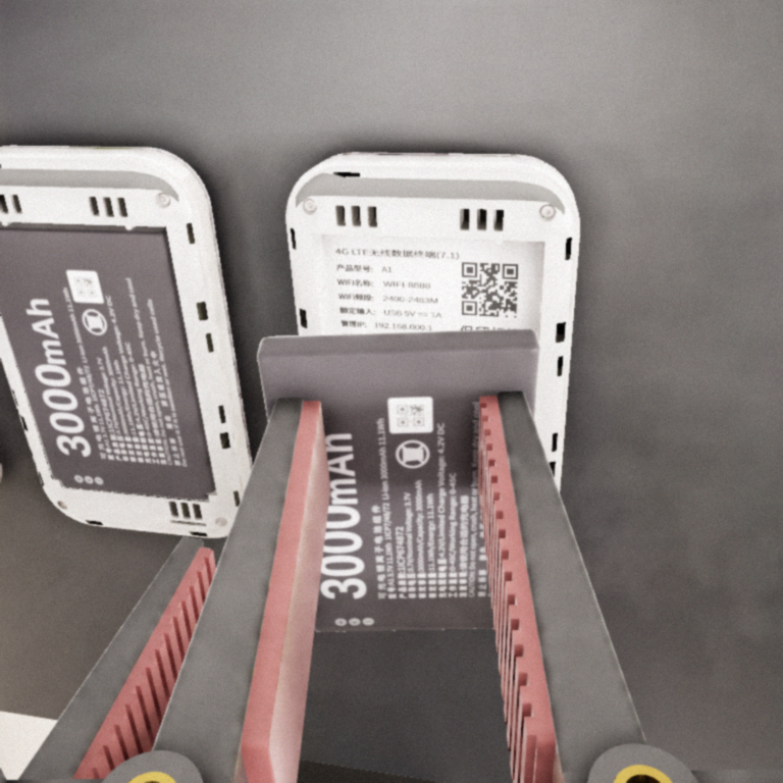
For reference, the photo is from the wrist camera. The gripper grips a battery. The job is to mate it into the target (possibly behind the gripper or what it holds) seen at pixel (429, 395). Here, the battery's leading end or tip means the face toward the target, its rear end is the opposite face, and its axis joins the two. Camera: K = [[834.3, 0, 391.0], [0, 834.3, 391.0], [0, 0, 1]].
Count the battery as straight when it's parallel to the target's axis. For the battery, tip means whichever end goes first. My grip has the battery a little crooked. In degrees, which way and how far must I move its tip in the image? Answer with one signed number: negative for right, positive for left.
-12°
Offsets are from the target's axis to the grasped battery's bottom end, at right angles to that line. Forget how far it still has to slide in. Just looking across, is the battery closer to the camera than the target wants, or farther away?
farther away
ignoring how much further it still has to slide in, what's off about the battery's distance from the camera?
it's too far
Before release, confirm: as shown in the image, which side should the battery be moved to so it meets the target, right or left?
Left
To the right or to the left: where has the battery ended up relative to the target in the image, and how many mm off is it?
To the right, 0.9 mm
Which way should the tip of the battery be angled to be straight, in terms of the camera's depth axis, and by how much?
Away from the camera, 3°
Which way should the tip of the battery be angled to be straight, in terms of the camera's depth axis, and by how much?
Away from the camera, 3°
